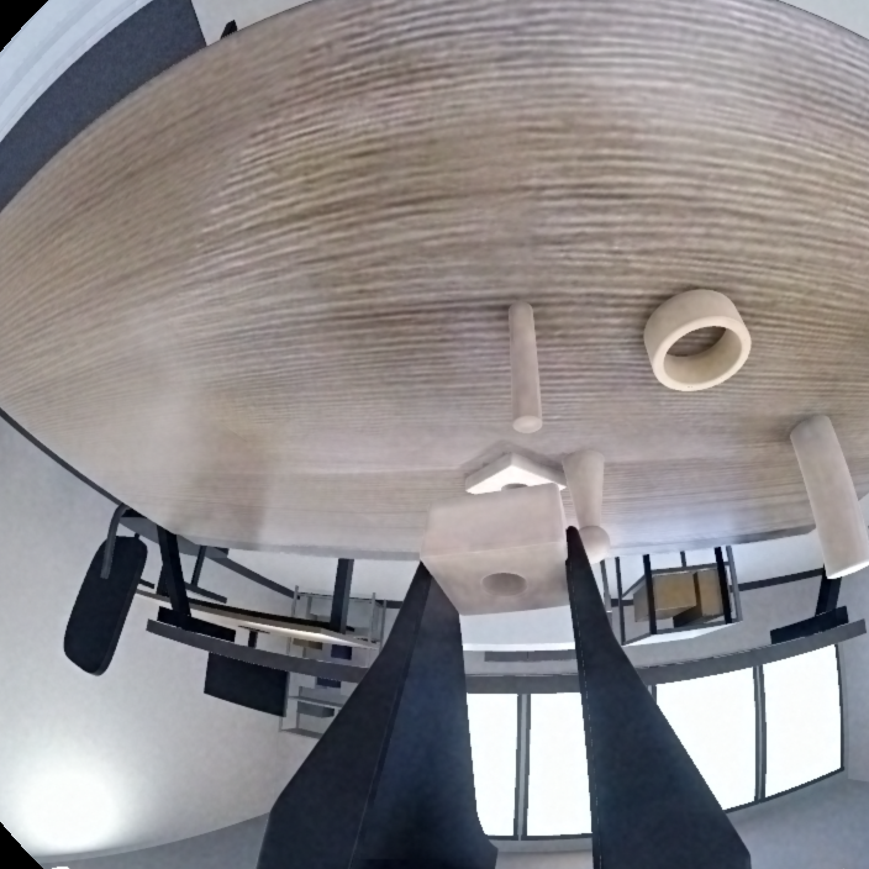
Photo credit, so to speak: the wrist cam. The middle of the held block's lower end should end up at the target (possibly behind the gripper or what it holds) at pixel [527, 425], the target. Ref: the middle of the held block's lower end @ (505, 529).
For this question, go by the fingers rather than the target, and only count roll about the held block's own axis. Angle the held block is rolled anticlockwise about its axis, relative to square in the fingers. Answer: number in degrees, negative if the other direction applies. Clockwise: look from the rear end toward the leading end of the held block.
0

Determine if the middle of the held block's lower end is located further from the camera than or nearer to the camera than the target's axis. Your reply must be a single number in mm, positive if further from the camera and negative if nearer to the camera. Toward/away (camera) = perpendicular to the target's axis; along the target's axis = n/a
-2.9

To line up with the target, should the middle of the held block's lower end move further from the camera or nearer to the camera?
further

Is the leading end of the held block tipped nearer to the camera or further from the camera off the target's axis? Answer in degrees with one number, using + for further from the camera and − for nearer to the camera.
18

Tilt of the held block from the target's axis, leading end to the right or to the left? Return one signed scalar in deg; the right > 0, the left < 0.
0
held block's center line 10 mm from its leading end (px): (504, 564)
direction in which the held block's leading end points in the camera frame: [0.07, -0.64, 0.76]
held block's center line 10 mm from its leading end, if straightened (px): (505, 569)
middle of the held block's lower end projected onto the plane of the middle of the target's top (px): (504, 420)
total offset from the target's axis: 7.0 mm
